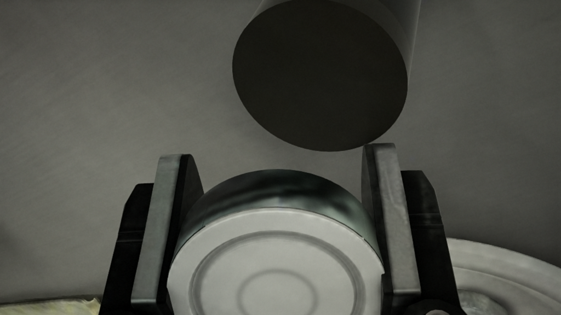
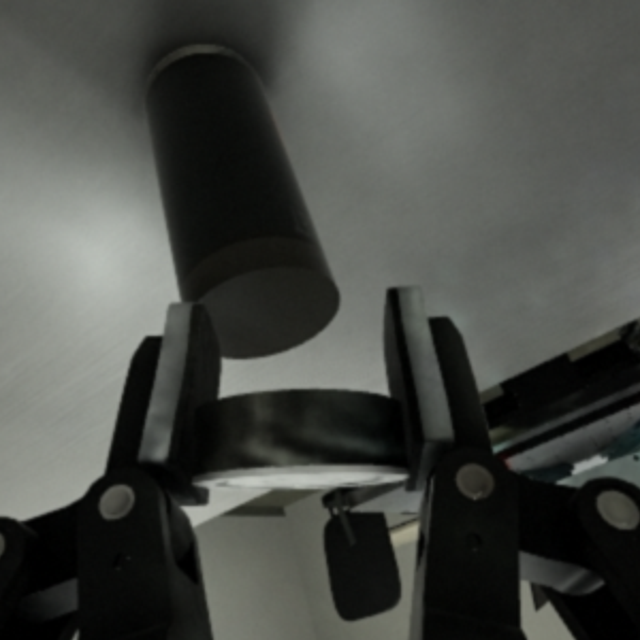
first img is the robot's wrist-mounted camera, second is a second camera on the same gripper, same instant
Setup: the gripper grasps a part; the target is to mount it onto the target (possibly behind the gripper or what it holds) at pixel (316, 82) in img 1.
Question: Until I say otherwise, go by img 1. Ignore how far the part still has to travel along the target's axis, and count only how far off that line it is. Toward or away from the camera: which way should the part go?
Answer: Toward the camera

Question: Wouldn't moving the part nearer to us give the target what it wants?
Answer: Yes

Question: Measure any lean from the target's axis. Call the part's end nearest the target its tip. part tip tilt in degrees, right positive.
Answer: -10

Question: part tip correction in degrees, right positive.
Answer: 10

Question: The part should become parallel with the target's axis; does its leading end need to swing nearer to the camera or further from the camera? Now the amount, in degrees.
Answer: 14 degrees nearer

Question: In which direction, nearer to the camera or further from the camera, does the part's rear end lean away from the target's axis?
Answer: Nearer
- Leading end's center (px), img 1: [278, 254]
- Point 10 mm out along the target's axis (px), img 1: [307, 108]
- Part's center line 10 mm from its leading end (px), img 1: [277, 289]
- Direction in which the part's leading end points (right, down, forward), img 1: [0.02, -0.51, 0.86]
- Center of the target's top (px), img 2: [265, 318]
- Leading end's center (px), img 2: [299, 414]
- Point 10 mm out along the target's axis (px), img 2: [274, 351]
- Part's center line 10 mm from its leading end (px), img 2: [301, 466]
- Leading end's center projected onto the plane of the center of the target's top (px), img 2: [259, 274]
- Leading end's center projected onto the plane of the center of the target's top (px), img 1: [314, 145]

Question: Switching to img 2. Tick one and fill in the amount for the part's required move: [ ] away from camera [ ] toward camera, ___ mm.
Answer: Away from camera, 18.5 mm
